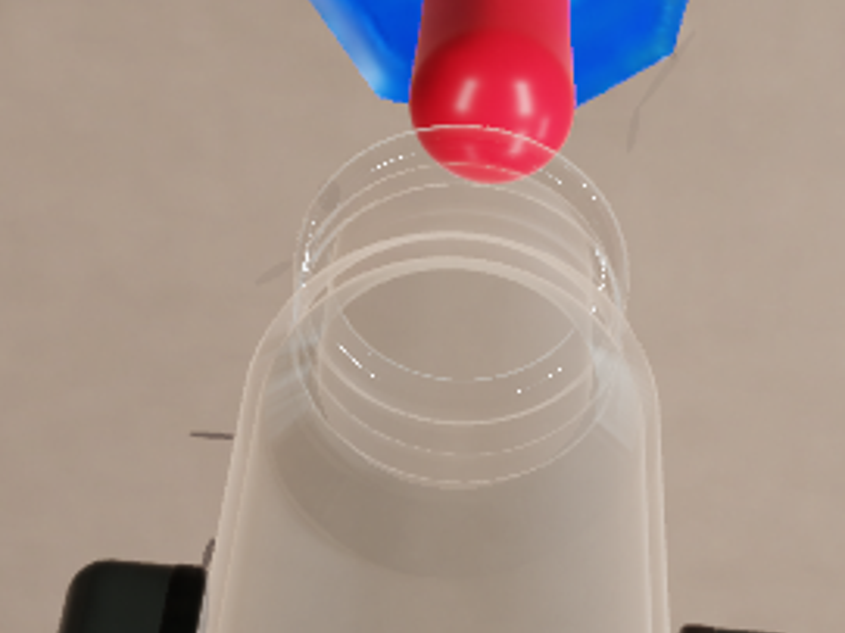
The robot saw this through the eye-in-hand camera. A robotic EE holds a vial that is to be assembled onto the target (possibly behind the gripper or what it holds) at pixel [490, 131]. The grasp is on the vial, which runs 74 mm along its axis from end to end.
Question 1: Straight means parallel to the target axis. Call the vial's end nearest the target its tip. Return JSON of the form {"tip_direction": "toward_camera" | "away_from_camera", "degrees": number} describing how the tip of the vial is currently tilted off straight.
{"tip_direction": "toward_camera", "degrees": 3}
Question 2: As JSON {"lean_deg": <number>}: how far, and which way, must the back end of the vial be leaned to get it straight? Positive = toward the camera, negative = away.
{"lean_deg": 3}
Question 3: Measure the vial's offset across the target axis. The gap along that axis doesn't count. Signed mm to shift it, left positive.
-1.6 mm
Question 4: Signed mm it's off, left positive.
1.6 mm
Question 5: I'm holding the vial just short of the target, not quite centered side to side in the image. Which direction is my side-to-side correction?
Rightward.
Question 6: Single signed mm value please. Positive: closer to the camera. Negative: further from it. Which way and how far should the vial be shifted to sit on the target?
2.9
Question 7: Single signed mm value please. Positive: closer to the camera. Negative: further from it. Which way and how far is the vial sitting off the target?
-2.9
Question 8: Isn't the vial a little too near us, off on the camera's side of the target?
No
